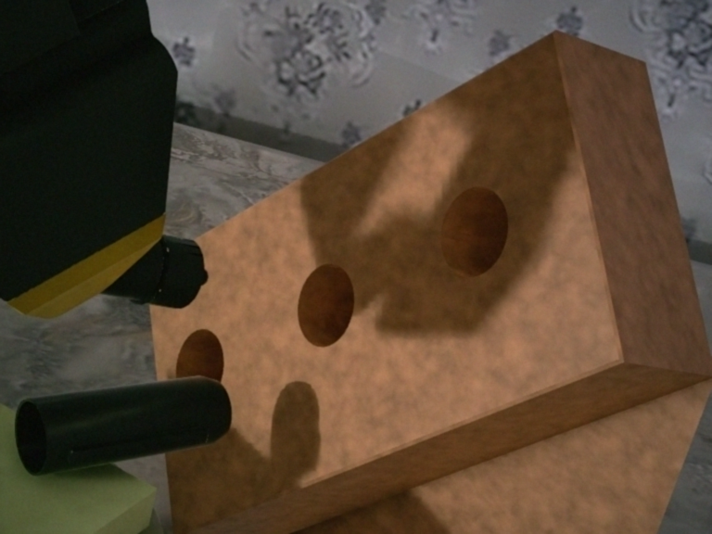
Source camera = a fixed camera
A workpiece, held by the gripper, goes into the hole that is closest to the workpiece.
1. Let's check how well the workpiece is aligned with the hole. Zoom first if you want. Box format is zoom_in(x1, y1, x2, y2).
zoom_in(120, 160, 470, 510)
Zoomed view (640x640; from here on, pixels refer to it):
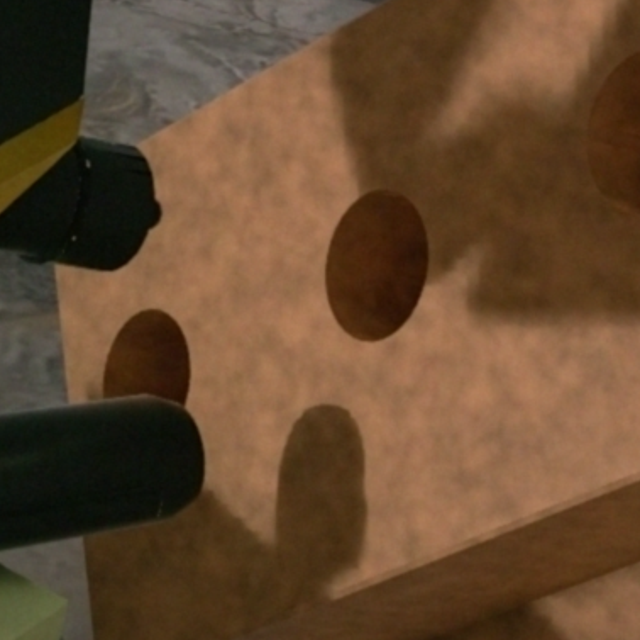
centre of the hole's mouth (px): (375,265)
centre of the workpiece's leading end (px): (158,215)
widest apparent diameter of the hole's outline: 154 px
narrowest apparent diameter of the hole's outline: 101 px
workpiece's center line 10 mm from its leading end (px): (96,203)
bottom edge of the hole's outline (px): (363,341)
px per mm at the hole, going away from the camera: 4.8
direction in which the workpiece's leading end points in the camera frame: [0.72, 0.15, 0.67]
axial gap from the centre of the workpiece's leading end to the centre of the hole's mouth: 39 mm
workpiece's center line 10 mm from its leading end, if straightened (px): (96,204)
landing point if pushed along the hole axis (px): (381,253)
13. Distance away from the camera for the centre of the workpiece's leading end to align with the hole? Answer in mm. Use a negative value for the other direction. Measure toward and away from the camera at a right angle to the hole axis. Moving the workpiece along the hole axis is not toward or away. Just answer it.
1
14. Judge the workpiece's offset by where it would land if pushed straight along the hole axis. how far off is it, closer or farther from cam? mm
closer, 1 mm
